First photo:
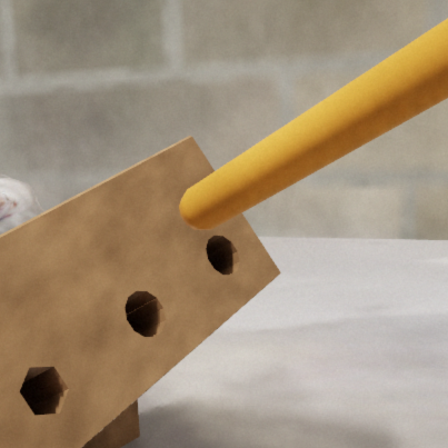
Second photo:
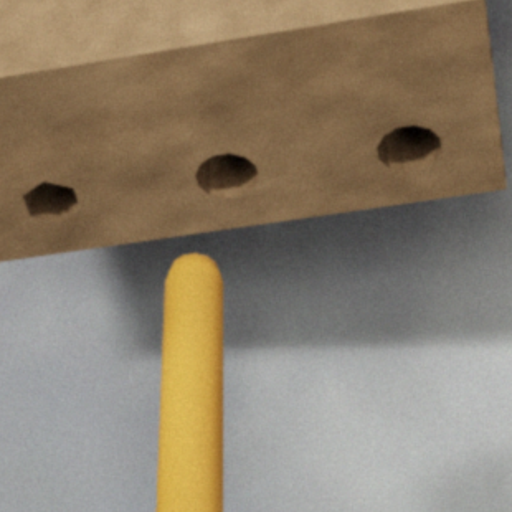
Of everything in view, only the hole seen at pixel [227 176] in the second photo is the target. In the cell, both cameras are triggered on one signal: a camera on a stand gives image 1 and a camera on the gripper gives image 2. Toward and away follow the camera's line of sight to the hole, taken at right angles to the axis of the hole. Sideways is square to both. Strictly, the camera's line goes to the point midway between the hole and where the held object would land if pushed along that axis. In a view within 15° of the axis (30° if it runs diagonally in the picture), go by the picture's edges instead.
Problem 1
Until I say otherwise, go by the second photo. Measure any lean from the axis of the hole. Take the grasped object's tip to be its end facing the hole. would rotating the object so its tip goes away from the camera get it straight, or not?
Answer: yes
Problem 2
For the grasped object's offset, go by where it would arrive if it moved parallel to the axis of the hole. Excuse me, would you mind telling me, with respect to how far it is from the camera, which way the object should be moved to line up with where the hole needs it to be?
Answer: Farther from the camera
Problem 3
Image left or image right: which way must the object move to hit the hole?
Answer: Image right
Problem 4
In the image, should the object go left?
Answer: No
